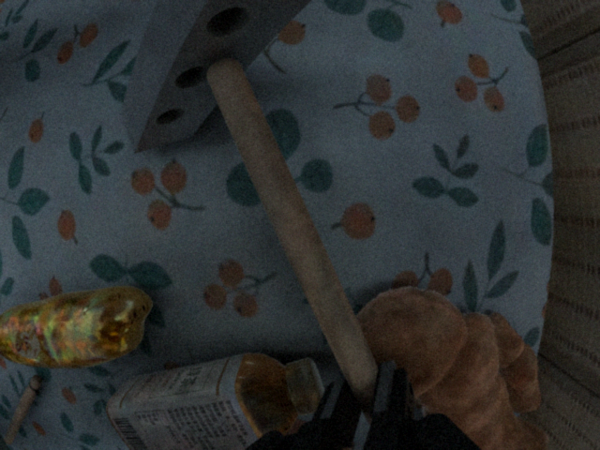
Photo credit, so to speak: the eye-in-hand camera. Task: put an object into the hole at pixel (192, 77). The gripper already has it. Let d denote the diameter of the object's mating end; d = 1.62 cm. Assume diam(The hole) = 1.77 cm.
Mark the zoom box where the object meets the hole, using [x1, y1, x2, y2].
[120, 20, 300, 200]
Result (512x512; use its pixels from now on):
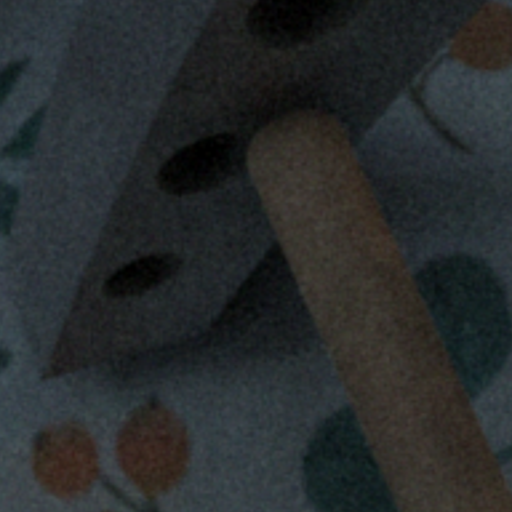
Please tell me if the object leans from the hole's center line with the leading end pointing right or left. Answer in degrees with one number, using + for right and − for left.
0
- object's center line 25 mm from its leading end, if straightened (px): (341, 255)
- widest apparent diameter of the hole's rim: 109 px
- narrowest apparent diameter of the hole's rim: 48 px
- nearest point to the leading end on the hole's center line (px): (207, 170)
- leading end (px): (284, 126)
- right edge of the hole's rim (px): (255, 142)
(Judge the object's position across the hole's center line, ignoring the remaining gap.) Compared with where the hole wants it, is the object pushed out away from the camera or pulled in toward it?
Pulled in
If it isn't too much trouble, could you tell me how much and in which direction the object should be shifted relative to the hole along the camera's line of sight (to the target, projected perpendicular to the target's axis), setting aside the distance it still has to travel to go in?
3 mm away from the camera
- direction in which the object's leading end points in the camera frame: [-0.42, -0.91, -0.07]
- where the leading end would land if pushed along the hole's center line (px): (282, 121)
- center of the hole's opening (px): (205, 165)
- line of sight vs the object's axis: 61°
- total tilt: 1°
